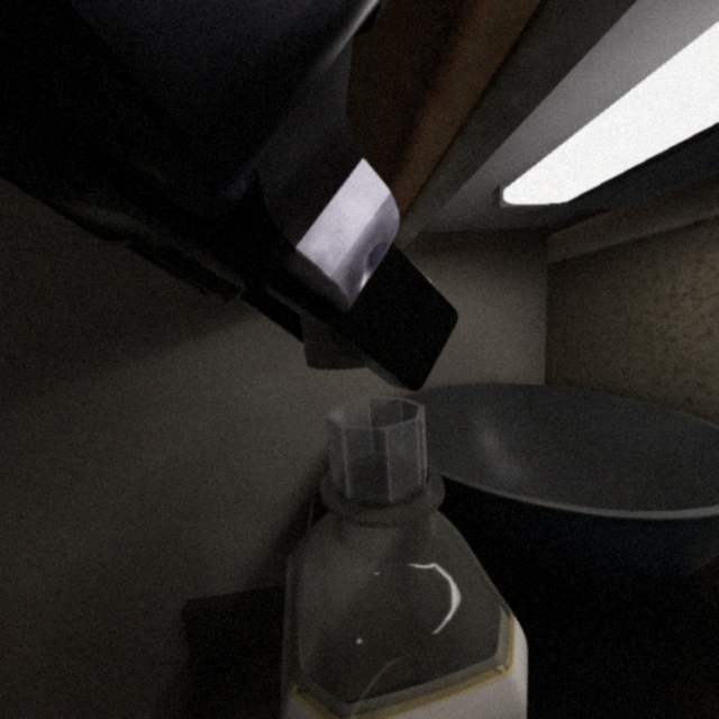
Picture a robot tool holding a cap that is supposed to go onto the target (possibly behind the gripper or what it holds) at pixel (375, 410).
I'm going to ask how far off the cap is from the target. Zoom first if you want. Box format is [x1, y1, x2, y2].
[290, 270, 490, 470]
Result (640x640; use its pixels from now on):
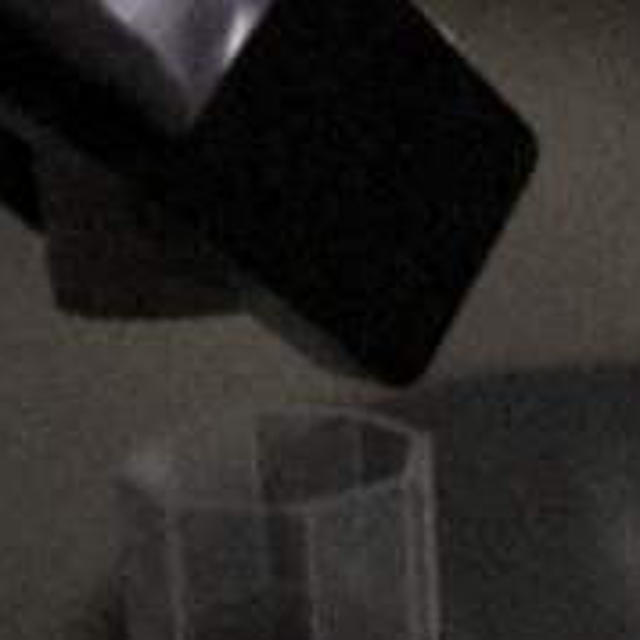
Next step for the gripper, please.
Swing the cap's tail end 4° to the right and 5° further from the camera, pivoting on its lower end. Shift the cap 2 mm to the right and 6 mm nearer to the camera. Then push it straight on.
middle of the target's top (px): (275, 450)
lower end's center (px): (234, 270)
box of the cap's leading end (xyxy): [54, 231, 418, 324]
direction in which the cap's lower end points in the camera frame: [0.15, 0.96, 0.22]
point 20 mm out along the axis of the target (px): (259, 208)
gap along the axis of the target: 15 mm
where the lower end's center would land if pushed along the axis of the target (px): (245, 431)
